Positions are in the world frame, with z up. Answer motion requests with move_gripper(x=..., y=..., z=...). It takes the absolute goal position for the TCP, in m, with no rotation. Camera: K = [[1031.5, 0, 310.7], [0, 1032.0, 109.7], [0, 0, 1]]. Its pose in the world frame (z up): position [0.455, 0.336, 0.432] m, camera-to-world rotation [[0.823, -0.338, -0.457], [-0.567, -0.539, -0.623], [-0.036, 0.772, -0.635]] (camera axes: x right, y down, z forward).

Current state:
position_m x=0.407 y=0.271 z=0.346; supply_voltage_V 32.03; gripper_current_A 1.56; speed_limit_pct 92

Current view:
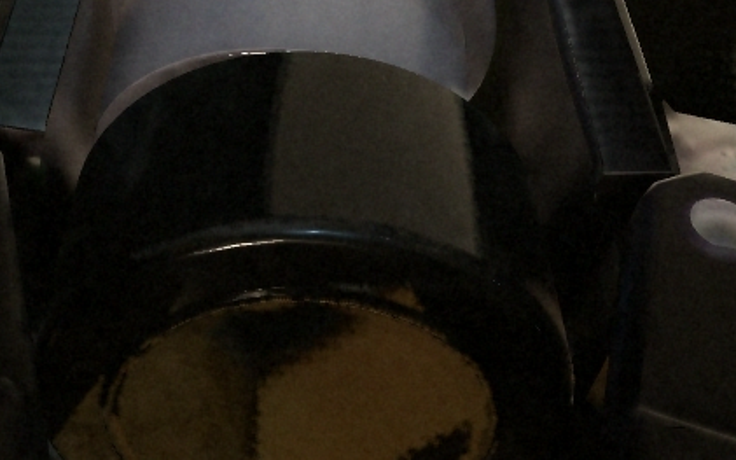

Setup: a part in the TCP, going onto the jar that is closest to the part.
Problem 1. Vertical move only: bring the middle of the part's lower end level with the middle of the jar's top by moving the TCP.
move_gripper(x=0.407, y=0.271, z=0.340)
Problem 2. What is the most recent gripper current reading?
1.56 A
